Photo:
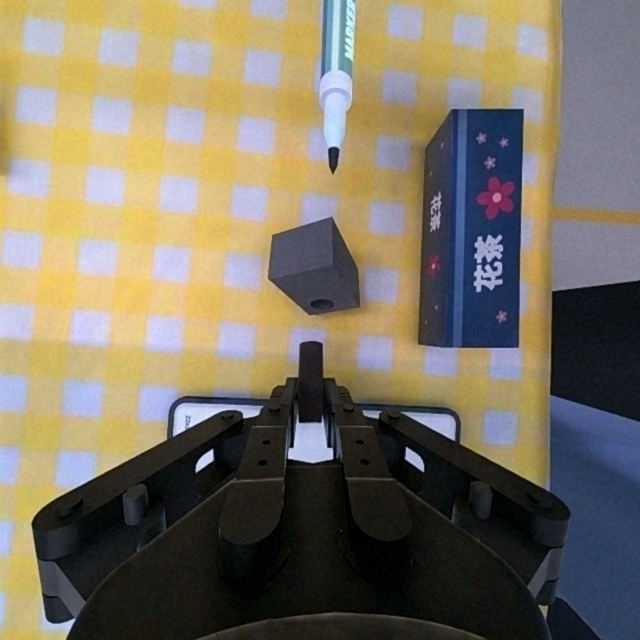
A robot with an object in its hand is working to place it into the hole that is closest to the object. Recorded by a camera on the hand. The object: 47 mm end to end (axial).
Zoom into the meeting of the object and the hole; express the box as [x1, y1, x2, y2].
[220, 270, 400, 450]
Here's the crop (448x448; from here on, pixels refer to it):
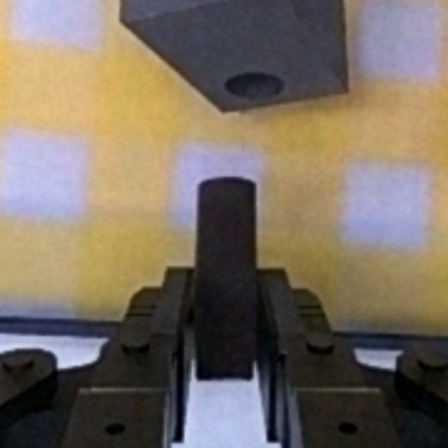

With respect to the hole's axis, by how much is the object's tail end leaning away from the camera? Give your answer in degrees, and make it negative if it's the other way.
-5

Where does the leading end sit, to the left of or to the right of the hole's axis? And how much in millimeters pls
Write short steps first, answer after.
Leading end at (226, 185), hole at (254, 86)
Gap along the axis ≈ 27.9 mm
Pushed straight in, it lands at (229, 88)
Its miss has a component of 25.4 px to the left
Scale that way ≈ 3.64 px/mm
Offset = 25.4 / 3.64 = 7.0 mm
Answer: 7.0 mm left
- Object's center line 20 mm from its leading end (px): (226, 261)
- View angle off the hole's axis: 64°
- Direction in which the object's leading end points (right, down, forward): [-0.01, -0.89, 0.46]
